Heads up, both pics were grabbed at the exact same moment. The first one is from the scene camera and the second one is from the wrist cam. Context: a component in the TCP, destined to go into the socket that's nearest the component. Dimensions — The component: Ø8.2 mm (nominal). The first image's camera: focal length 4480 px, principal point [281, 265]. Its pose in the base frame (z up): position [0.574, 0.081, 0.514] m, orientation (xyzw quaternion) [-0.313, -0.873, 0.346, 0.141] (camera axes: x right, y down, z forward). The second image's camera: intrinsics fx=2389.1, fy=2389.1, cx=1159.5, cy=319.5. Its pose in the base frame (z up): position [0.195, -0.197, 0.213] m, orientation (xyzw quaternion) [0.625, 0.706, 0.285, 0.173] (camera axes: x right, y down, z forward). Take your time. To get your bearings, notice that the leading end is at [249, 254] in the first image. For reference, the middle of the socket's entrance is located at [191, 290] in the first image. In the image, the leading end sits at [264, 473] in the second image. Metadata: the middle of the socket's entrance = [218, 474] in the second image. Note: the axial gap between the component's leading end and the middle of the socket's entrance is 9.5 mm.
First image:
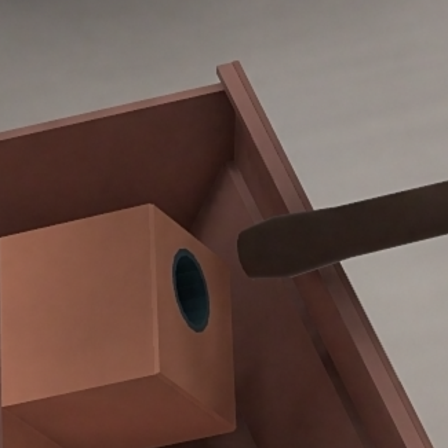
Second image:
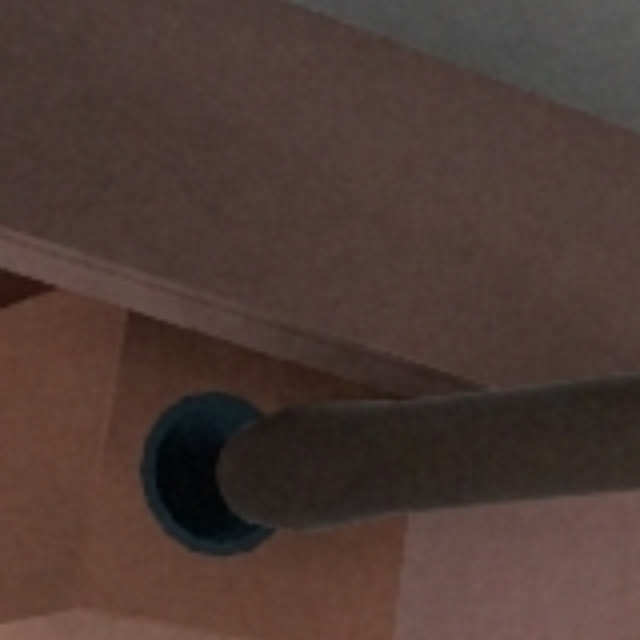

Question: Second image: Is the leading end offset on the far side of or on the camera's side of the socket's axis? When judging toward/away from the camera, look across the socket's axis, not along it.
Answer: Camera's side

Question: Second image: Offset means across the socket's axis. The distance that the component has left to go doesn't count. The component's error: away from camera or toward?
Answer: Toward the camera.

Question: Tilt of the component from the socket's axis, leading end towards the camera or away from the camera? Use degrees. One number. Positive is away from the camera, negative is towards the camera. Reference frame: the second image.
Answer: 1

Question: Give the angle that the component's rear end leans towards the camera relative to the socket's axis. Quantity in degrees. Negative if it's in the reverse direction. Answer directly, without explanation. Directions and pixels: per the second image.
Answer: 1

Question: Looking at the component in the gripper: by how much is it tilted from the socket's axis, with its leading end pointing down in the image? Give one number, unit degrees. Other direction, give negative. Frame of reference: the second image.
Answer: -4

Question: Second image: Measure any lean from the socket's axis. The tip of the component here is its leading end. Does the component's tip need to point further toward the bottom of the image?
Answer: Yes
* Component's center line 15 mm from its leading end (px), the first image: [350, 230]
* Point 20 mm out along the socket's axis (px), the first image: [329, 259]
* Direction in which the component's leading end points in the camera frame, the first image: [-0.88, 0.21, 0.43]
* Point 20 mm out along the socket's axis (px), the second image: [396, 429]
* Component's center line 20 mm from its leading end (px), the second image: [457, 451]
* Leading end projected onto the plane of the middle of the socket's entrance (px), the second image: [183, 492]
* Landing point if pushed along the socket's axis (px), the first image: [184, 269]
